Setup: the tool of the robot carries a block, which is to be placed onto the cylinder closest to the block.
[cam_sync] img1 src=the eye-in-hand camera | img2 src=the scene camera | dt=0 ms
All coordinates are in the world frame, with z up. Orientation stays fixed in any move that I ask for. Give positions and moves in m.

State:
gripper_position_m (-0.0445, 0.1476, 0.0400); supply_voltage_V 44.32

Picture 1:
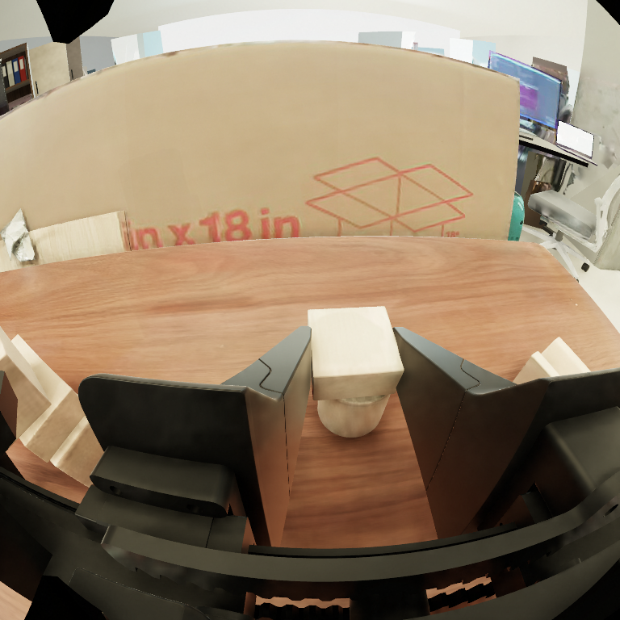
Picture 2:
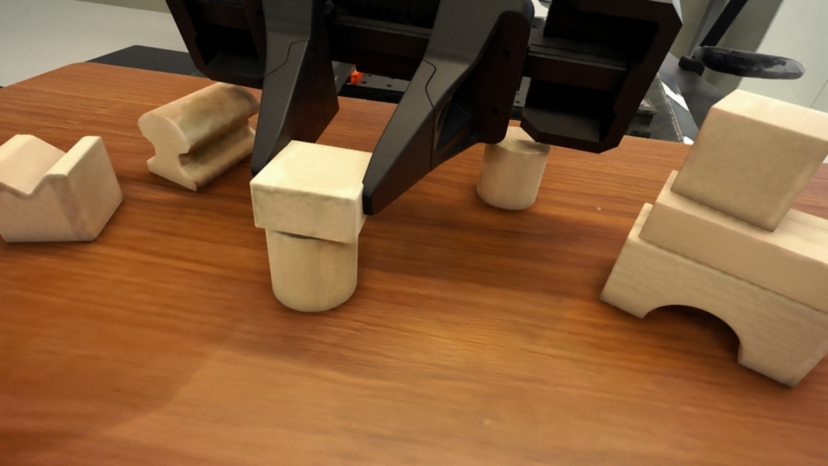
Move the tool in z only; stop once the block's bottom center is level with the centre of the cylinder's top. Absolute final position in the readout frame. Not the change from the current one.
(-0.0445, 0.1476, 0.0379)
